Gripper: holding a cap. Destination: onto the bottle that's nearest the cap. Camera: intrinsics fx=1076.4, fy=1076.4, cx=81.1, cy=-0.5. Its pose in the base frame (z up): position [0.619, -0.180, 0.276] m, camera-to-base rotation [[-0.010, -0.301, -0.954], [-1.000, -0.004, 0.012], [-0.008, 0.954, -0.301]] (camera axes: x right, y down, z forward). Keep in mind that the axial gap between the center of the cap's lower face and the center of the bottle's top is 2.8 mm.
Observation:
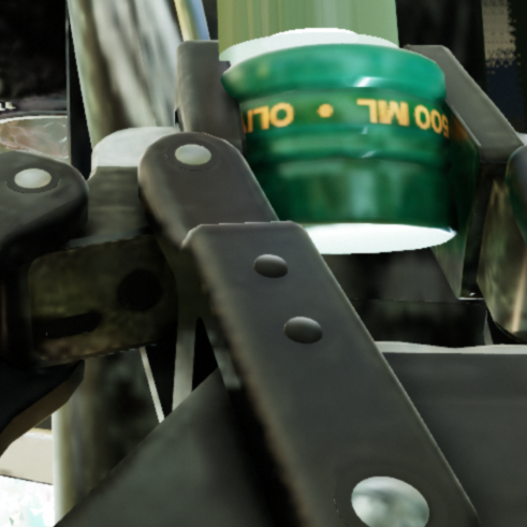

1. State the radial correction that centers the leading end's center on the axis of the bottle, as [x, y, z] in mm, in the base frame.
[-0.6, 2.7, 0.0]

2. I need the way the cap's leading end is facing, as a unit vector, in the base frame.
[-0.05, -0.01, -1.00]

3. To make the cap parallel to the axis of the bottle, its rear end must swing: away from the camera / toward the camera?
Away

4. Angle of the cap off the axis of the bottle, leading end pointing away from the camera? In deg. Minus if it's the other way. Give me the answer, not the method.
3.0
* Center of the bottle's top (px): (307, 56)
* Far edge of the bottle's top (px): (309, 76)
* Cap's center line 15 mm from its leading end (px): (334, 179)
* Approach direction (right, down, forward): [0.01, -0.95, 0.30]
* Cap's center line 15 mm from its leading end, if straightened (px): (335, 180)
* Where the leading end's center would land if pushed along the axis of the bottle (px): (327, 55)
